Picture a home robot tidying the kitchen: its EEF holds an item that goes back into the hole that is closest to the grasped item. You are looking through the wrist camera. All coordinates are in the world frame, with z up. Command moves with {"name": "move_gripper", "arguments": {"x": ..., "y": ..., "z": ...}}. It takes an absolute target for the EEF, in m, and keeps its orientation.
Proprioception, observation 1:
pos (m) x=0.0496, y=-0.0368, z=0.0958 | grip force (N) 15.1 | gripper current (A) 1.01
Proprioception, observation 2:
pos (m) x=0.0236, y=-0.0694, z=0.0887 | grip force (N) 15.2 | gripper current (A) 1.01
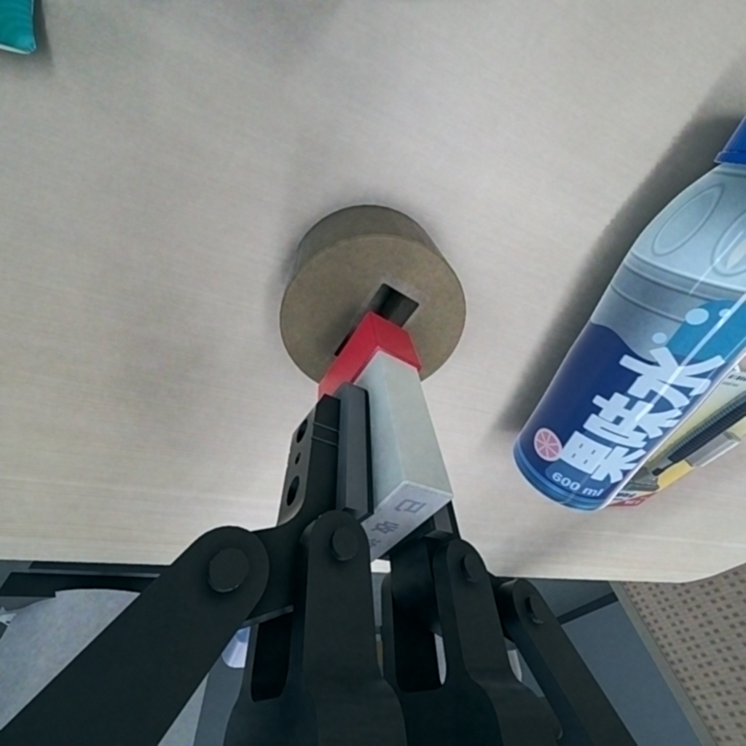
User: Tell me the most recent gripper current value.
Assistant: 1.01 A
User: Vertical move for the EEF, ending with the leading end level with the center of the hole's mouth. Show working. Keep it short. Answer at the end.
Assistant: Now at x=0.0236, y=-0.0694, z=0.0887
Move by x=0.0000, y=0.0000, z=-0.0171
x: 0.0236 + 0.0000 = 0.0236
y: -0.0694 + 0.0000 = -0.0694
z: 0.0887 - 0.0171 = 0.0716
Answer: {"name": "move_gripper", "arguments": {"x": 0.0236, "y": -0.0694, "z": 0.0716}}
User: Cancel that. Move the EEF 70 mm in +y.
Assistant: {"name": "move_gripper", "arguments": {"x": 0.0236, "y": 0.0006, "z": 0.0887}}
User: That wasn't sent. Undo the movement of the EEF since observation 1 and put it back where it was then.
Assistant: {"name": "move_gripper", "arguments": {"x": 0.0496, "y": -0.0368, "z": 0.0958}}
